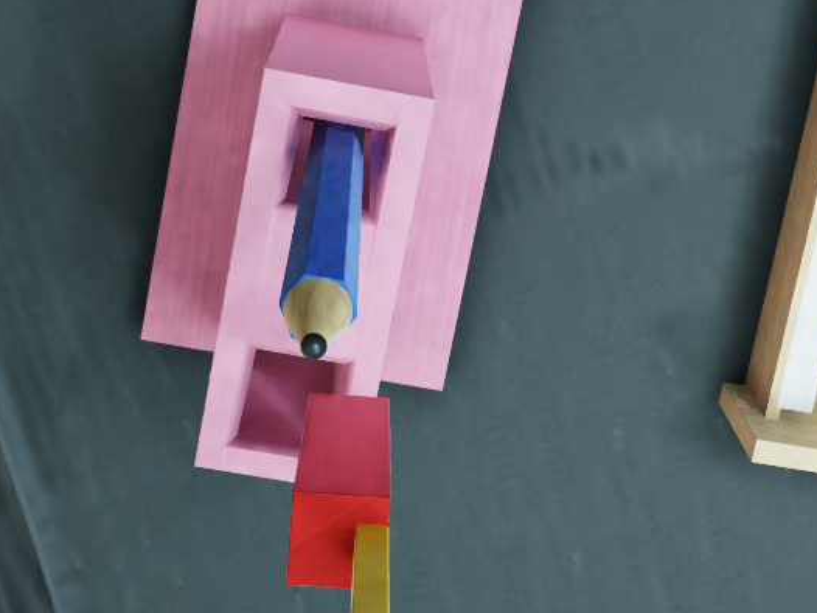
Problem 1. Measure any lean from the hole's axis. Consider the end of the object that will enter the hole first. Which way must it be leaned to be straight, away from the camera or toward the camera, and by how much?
Toward the camera, 5°

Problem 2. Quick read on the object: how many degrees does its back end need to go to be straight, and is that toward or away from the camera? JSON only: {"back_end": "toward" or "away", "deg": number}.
{"back_end": "away", "deg": 5}

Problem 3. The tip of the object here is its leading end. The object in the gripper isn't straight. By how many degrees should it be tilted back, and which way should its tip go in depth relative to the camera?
5°, tip toward the camera

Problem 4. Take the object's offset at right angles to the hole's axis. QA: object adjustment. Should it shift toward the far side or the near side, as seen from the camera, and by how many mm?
Far side, 4.9 mm

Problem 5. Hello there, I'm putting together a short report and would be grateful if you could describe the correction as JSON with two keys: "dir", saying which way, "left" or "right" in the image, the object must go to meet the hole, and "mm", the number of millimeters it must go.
{"dir": "left", "mm": 11.5}

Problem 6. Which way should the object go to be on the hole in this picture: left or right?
left

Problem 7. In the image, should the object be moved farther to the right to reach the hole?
No

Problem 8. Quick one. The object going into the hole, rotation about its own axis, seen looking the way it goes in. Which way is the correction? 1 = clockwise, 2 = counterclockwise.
1

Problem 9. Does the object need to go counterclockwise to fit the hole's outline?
No

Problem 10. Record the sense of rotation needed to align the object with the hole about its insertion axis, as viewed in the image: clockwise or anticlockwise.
clockwise
